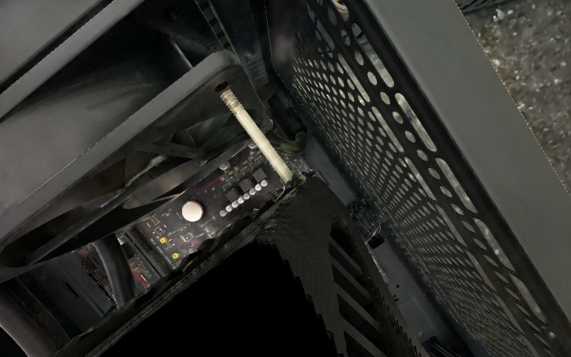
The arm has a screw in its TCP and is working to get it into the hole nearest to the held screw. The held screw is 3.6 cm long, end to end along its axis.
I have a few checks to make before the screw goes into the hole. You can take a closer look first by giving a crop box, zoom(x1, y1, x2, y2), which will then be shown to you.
zoom(170, 50, 320, 200)
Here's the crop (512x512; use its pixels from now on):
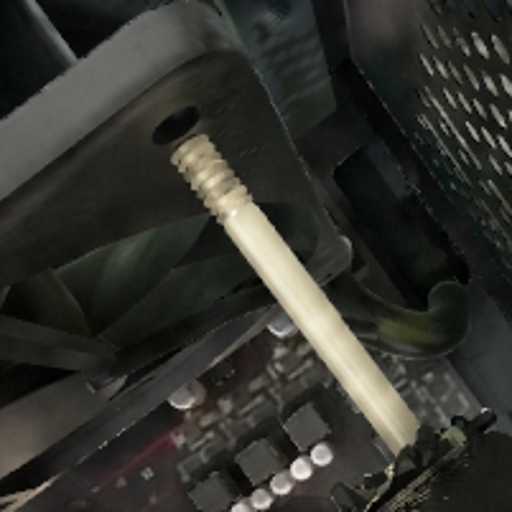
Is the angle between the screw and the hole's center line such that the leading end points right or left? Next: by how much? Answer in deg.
0.7 deg left
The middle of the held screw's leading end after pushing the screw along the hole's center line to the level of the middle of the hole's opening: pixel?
(182, 140)
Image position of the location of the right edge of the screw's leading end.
(204, 130)
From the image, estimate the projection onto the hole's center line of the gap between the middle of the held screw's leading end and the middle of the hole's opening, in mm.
0.4
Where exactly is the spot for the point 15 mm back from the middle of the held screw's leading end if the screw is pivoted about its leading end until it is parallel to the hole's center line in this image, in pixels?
(301, 302)
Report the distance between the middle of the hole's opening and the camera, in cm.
6.2 cm
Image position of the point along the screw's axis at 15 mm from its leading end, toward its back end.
(303, 301)
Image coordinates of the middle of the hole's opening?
(176, 125)
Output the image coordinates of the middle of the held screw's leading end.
(185, 144)
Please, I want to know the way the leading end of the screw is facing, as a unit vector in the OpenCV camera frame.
[-0.60, -0.80, -0.10]
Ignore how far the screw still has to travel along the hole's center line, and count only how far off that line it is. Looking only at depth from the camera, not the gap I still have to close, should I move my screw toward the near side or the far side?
Toward the near side.
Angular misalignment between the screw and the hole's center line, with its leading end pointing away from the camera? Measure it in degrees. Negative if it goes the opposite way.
-0.5
